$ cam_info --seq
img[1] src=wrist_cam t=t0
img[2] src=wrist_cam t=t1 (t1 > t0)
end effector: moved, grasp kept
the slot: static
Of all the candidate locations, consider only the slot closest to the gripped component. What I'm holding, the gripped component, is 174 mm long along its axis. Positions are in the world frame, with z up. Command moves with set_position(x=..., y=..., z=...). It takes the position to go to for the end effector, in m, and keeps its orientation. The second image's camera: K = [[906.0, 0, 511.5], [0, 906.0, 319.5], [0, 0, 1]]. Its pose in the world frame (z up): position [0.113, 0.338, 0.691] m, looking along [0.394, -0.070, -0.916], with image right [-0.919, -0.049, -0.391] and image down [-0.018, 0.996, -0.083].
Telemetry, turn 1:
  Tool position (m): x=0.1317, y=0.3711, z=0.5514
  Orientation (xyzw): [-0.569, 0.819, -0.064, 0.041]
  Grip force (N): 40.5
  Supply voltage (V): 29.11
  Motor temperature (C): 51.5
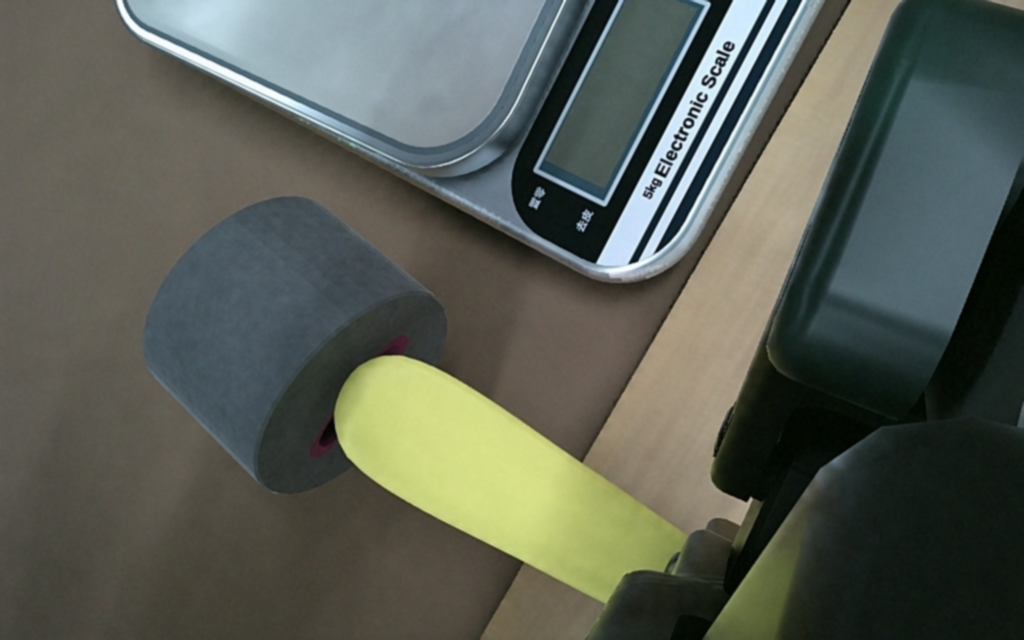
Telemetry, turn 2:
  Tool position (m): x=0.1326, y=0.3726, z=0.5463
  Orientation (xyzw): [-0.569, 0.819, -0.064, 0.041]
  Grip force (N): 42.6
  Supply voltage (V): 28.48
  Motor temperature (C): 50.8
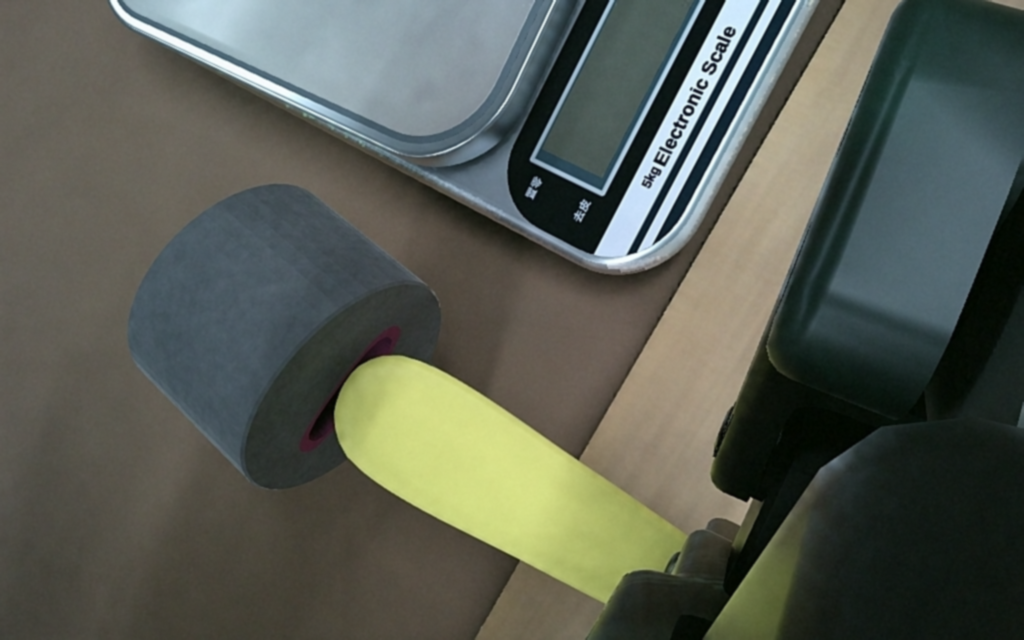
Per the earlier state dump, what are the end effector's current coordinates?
x=0.1326, y=0.3726, z=0.5463
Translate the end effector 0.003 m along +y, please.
set_position(x=0.1326, y=0.3756, z=0.5463)
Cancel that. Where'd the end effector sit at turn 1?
x=0.1317, y=0.3711, z=0.5514
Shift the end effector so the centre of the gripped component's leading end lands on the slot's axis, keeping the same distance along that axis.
set_position(x=0.1341, y=0.3748, z=0.5378)
